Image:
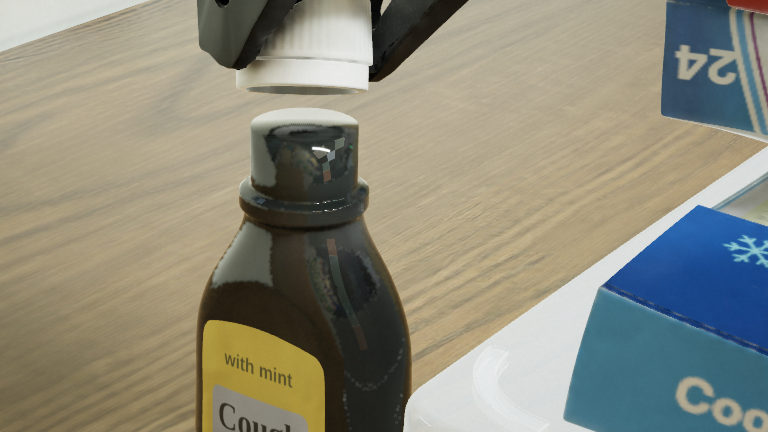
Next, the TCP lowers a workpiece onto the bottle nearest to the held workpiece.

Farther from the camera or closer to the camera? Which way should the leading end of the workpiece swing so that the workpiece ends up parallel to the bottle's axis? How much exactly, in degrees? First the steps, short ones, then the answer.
If it were straight, the workpiece would be seen about 72° from end-on
It's seen about 94° from end-on
Its tail end leans 94 - 72 = 22° farther from the camera, so its leading end points closer to the camera
Final answer: 22 deg farther
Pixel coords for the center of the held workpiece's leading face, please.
(302, 90)
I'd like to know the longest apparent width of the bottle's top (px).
108
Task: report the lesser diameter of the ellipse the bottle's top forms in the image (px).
36
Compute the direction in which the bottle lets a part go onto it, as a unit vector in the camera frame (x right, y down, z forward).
[-0.02, 0.93, 0.37]
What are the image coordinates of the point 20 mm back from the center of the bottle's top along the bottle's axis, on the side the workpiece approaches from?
(305, 38)
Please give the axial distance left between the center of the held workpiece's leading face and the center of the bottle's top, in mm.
8.2
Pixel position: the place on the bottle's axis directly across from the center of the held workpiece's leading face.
(304, 89)
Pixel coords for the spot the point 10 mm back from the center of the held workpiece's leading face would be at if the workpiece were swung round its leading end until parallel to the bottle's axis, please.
(302, 47)
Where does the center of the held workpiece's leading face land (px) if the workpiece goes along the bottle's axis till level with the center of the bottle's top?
(301, 126)
